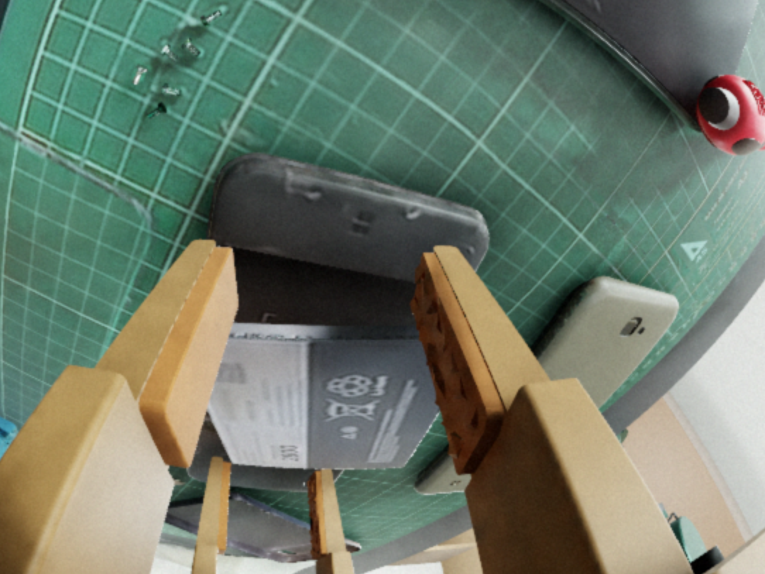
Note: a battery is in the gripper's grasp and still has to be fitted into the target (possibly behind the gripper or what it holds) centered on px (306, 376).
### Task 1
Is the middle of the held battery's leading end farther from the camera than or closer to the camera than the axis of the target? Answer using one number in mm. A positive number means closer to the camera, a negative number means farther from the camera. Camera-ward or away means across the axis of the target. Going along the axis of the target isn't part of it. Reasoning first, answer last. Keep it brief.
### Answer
Leading end at x=322, y=412, target at x=306, y=376
Gap along the axis ≈ 16.0 mm
Pushed straight in, it lands at x=318, y=367
Its miss has a component of 8.5 px closer to the camera
Scale that way ≈ 2.13 px/mm
Offset = 8.5 / 2.13 = 4.0 mm
So: 4.0
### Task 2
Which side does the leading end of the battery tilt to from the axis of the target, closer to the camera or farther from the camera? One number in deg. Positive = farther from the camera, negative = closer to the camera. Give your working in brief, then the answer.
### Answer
If it were straight, the battery would be seen about 57° from end-on
It's seen about 64° from end-on
Its tail end leans 64 - 57 = 7° farther from the camera, so its leading end points closer to the camera
So: -7
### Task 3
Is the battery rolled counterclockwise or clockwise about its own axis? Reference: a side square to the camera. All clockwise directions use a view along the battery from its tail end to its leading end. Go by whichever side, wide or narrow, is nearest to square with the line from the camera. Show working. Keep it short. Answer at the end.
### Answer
Across its leading end, its midline runs from x=211, y=405 to x=431, y=411
Square to the camera, that would run from x=212, y=406 to x=432, y=409
So it's rolled about 2° clockwise
So: clockwise
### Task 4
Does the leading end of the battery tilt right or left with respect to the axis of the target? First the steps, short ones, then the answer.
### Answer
Leading end at x=322, y=412
10 mm back along its center line: x=322, y=447
If it were straight, that would be at x=325, y=445
The difference has a component of 3.7 px left
At about 4.04 px/mm, that's 3.7 / 4.04 = 0.9 mm
Its tail end leans asin(0.9 / 10) = 5° that way, so its leading end points right
So: right
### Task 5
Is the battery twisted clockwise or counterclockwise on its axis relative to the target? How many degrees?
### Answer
14° counterclockwise
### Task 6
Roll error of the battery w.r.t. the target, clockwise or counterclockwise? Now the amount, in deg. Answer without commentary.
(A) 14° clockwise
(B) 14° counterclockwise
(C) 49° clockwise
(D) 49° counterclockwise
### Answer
B
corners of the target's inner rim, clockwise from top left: x=217, y=243, x=460, y=289, x=358, y=446, x=194, y=429
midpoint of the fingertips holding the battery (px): x=323, y=279
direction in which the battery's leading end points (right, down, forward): [0.01, -0.64, 0.77]
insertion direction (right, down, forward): [-0.08, -0.53, 0.84]
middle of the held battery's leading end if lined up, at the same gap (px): x=309, y=421
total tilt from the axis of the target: 9°
